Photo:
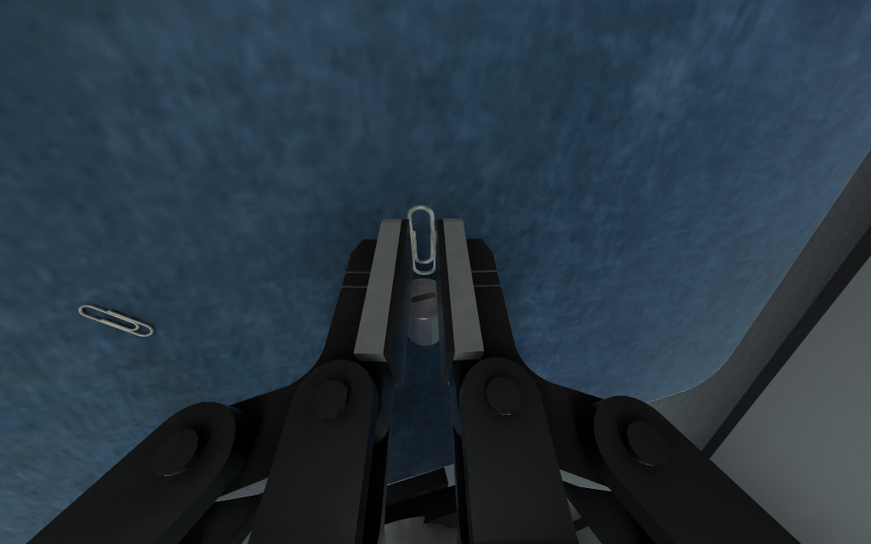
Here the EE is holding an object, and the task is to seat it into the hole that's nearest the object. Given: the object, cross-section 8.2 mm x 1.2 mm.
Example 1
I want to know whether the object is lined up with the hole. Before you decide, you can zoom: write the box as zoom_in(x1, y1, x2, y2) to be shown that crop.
zoom_in(360, 210, 480, 330)
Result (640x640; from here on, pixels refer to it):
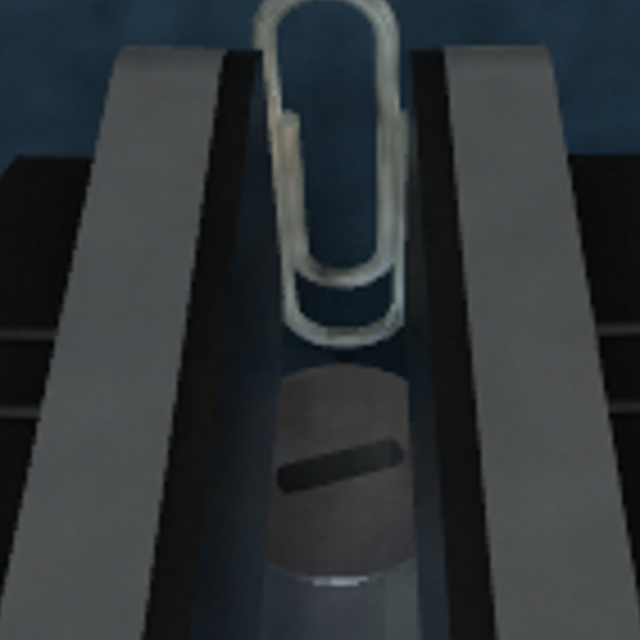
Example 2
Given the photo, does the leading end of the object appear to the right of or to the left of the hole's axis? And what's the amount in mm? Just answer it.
1.0 mm right
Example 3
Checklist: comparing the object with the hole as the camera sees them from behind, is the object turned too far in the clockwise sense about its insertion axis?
Yes
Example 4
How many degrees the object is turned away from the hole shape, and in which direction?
15° clockwise
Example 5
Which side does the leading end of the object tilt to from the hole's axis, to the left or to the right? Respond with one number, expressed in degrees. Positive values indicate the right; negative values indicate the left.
-1
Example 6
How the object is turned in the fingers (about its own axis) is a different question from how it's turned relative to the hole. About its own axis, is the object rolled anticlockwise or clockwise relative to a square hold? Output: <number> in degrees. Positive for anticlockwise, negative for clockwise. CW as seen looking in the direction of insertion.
1
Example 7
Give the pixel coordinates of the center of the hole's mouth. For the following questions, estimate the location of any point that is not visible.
[340, 465]
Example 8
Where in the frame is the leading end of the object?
[346, 343]
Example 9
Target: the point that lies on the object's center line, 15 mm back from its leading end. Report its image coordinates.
[340, 178]
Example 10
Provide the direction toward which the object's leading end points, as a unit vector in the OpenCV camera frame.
[-0.01, 0.61, 0.79]
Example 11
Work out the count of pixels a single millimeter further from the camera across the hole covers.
11.7
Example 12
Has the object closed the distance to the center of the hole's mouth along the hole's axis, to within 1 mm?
no
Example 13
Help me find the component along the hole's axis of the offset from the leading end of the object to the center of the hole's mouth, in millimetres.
15.5
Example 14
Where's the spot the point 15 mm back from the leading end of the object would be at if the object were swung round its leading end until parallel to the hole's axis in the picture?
[337, 181]
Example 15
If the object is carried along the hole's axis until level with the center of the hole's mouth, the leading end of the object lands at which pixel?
[353, 468]
